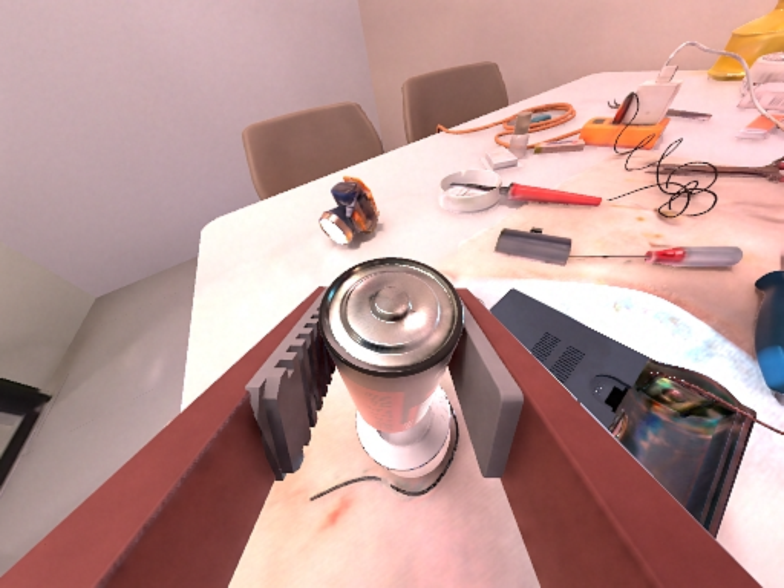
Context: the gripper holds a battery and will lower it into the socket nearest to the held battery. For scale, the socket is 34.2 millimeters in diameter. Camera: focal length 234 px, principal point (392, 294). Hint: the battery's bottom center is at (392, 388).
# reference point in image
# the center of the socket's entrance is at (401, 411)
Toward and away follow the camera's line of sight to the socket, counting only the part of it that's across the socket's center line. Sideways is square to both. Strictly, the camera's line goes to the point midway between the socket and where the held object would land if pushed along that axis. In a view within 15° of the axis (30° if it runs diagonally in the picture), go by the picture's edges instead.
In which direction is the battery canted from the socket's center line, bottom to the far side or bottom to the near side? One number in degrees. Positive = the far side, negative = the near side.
6.6
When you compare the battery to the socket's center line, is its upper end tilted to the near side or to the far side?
near side
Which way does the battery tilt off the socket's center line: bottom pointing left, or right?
left
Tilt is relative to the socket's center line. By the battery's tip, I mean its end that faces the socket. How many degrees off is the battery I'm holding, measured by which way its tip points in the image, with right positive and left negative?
-7.3°
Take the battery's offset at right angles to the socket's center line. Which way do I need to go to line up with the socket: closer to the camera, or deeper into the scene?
Deeper into the scene.
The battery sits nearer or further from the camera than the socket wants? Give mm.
Nearer, 6.0 mm.
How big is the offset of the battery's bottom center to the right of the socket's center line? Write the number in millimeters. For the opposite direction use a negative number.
0.8
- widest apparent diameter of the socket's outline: 64 px
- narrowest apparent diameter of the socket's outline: 58 px
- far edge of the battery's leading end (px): (377, 355)
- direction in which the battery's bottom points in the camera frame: [0.01, 0.63, 0.77]
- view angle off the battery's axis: 17.3°
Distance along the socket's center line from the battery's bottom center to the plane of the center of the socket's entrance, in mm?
Can't tell exactly at this size: roughly 43 to 59 mm. A closer look would help.
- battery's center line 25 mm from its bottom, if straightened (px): (379, 361)
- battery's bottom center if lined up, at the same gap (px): (384, 377)
